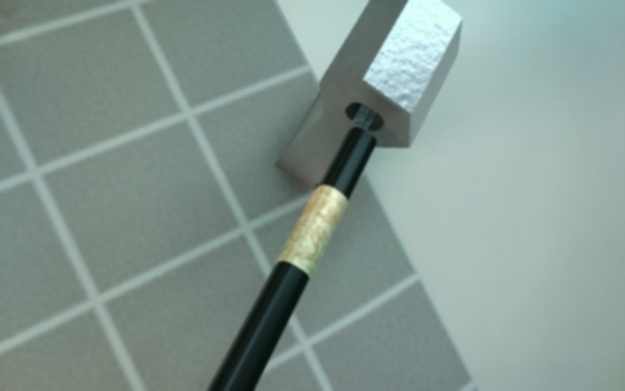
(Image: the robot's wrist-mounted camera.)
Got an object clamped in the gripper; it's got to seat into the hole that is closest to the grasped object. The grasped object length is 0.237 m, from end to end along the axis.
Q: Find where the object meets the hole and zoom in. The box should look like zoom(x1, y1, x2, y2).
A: zoom(290, 50, 440, 200)
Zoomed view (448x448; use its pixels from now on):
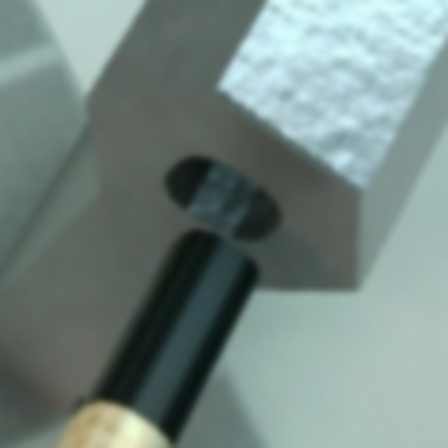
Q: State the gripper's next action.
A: Tilt the object's back end 10.2° to the far side, pivoting on its leading end. Move the object 2 mm left and 2 mm to the far side. Then slide it straight in.
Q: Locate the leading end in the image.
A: (216, 260)
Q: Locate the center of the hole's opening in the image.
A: (222, 199)
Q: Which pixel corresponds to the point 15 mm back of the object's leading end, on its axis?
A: (142, 399)
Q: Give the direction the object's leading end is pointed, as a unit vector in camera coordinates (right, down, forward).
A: [0.40, -0.74, 0.53]
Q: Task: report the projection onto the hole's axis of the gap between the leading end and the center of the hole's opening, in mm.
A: 6 mm
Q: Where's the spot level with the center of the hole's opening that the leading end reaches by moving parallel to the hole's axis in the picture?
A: (248, 202)
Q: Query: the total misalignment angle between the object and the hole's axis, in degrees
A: 10.2°
